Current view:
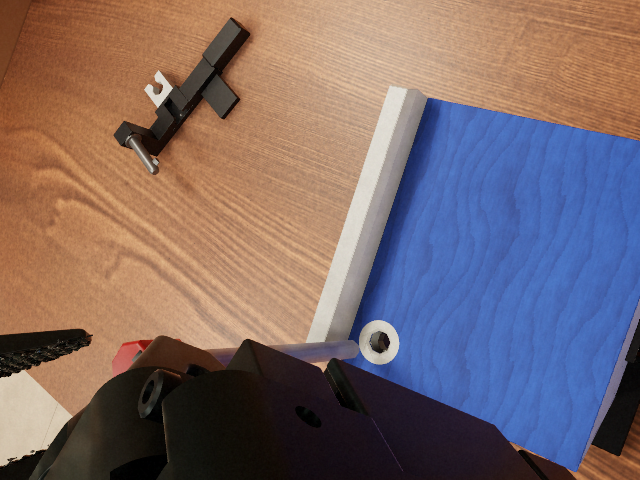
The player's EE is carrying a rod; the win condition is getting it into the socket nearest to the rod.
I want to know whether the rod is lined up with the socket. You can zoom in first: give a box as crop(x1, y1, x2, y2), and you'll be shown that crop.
crop(300, 280, 400, 380)
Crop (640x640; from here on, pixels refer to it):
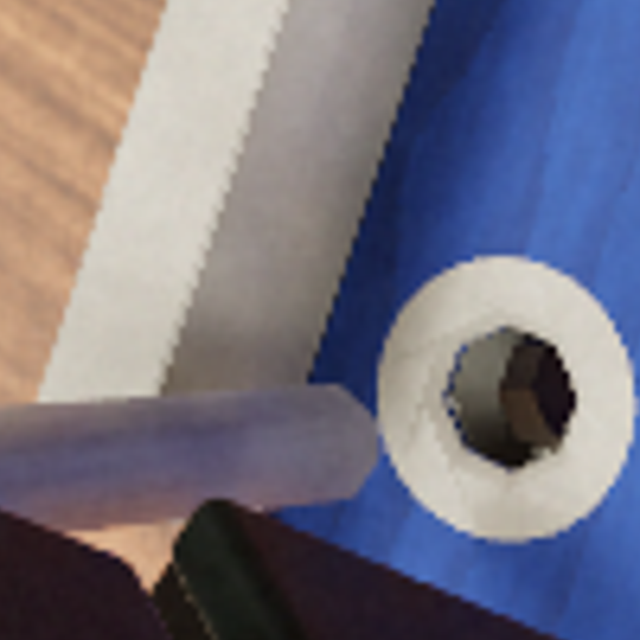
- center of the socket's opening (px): (503, 398)
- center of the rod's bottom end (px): (358, 440)
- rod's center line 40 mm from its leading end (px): (45, 470)
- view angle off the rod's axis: 25 deg
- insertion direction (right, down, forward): [0.49, 0.10, 0.87]
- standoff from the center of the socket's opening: 9.7 mm
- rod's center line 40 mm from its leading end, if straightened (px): (35, 485)
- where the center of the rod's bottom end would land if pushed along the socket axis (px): (423, 431)

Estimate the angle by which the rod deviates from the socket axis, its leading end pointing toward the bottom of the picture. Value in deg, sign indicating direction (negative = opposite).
1

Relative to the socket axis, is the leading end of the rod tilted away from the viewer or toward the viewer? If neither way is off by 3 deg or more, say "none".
none

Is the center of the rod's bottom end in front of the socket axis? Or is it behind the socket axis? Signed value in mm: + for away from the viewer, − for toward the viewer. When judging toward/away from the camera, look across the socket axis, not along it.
6.0

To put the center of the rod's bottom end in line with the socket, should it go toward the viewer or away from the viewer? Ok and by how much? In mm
toward, 6.0 mm

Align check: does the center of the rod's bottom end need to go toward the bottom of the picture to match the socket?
no

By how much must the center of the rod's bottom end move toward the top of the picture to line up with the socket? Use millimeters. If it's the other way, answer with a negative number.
1.4
